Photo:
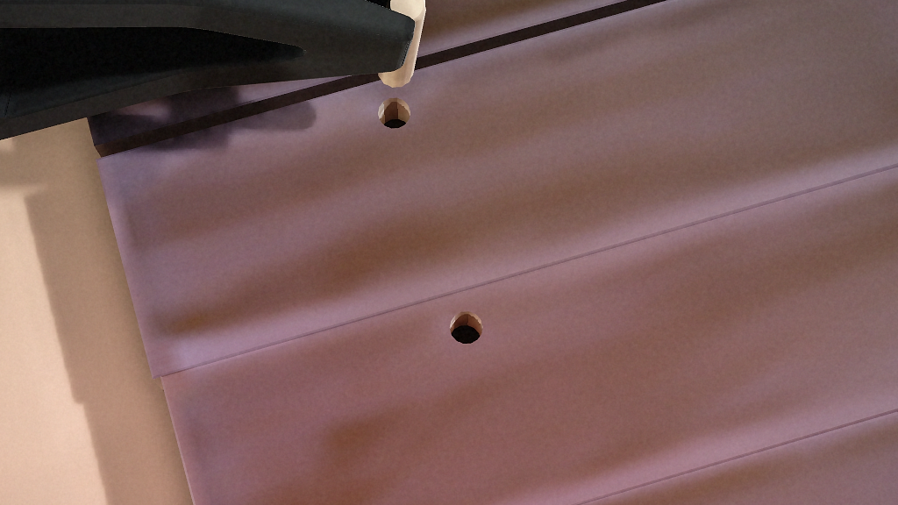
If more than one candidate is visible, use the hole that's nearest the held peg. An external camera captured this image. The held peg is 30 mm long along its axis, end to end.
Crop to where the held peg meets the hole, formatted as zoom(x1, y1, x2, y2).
zoom(320, 30, 460, 170)
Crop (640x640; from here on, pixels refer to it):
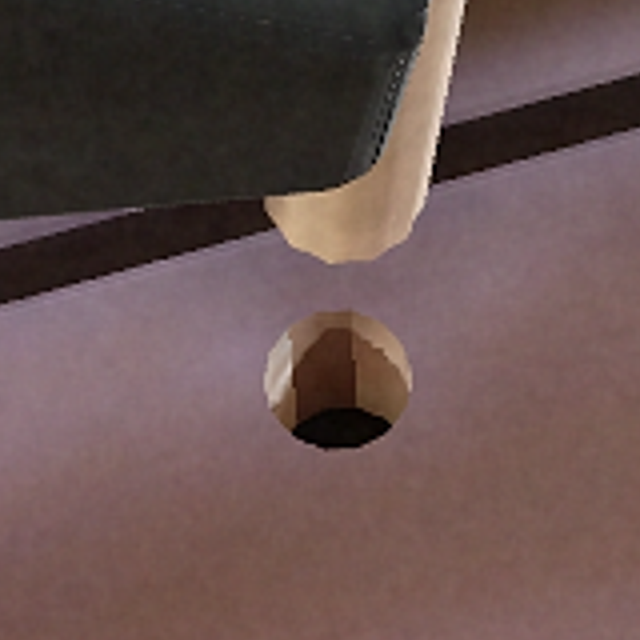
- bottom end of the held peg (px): (342, 192)
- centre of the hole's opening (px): (338, 380)
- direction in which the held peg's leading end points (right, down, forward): [-0.08, 0.23, 0.97]
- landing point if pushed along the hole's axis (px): (353, 378)
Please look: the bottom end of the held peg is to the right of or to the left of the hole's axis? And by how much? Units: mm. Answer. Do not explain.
0.6 mm right
